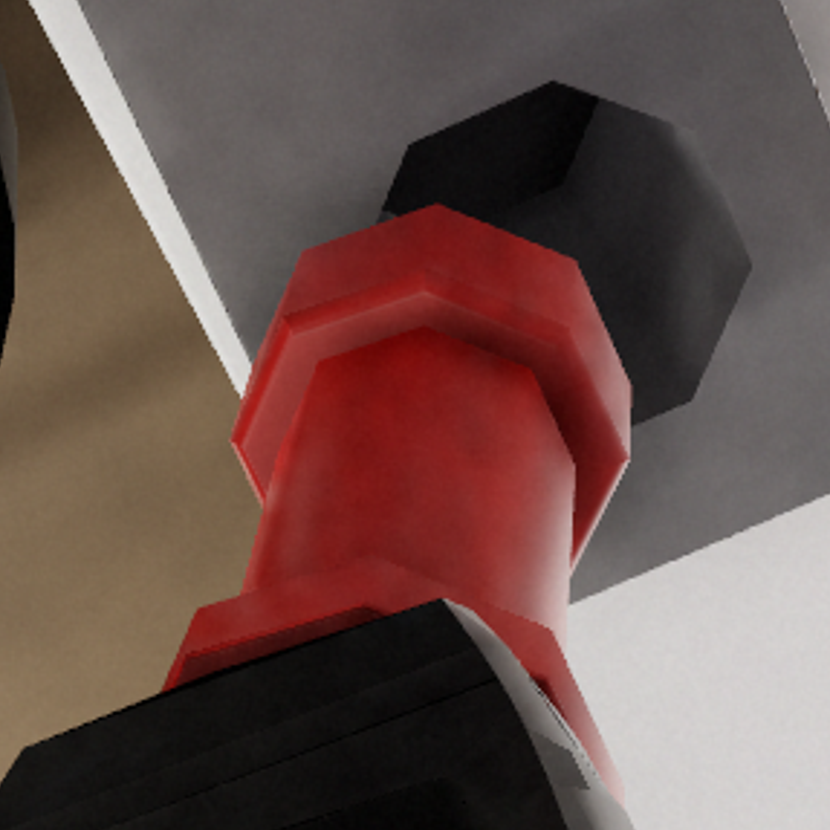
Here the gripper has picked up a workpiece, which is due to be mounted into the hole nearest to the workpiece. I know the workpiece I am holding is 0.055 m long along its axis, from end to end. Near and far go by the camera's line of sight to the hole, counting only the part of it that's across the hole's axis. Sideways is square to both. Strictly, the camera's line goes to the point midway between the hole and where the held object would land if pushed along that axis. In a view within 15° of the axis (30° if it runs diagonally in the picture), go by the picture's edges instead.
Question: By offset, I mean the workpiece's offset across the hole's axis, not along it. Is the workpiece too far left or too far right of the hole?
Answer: left
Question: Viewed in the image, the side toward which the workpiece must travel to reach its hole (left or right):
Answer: Right
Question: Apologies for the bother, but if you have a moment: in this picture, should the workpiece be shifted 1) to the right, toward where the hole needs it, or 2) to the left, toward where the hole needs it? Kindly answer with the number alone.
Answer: 1
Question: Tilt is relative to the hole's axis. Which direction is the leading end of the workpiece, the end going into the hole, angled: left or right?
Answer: right
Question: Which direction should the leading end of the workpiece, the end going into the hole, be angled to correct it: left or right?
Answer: left
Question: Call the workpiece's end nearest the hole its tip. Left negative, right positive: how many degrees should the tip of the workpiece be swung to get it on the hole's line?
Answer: -13°
